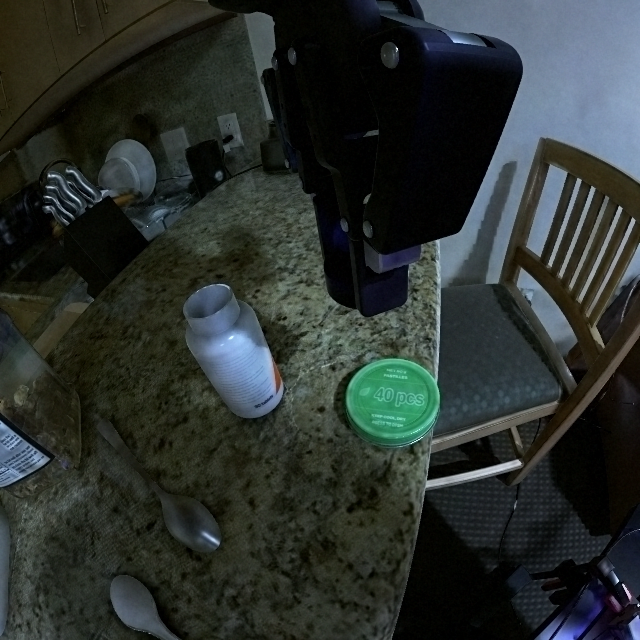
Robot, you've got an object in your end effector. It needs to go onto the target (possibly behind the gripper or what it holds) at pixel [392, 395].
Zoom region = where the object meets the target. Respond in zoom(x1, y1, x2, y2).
zoom(160, 190, 490, 520)
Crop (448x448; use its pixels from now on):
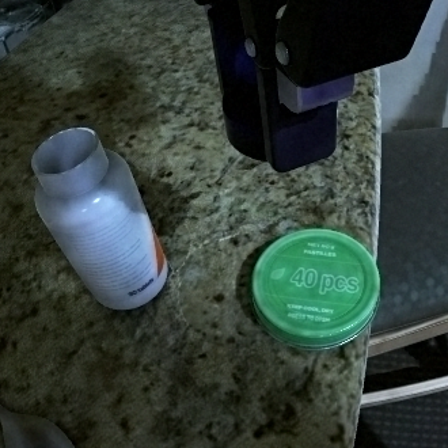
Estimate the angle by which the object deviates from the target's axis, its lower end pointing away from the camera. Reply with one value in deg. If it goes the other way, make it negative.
0
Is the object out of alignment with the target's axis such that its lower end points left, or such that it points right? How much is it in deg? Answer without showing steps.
0°
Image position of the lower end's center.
[281, 126]
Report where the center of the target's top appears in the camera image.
[315, 278]
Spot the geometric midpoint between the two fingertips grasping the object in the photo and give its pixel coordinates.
[273, 123]
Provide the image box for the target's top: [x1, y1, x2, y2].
[250, 228, 380, 337]
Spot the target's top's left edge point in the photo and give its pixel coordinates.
[250, 278]
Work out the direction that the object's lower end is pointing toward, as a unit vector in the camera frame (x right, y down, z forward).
[0.15, 0.72, 0.68]
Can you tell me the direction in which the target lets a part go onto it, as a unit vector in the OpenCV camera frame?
[0.15, 0.72, 0.68]
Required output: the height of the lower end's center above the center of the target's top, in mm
102.9 mm
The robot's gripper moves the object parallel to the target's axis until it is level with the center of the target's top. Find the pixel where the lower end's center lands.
[290, 281]
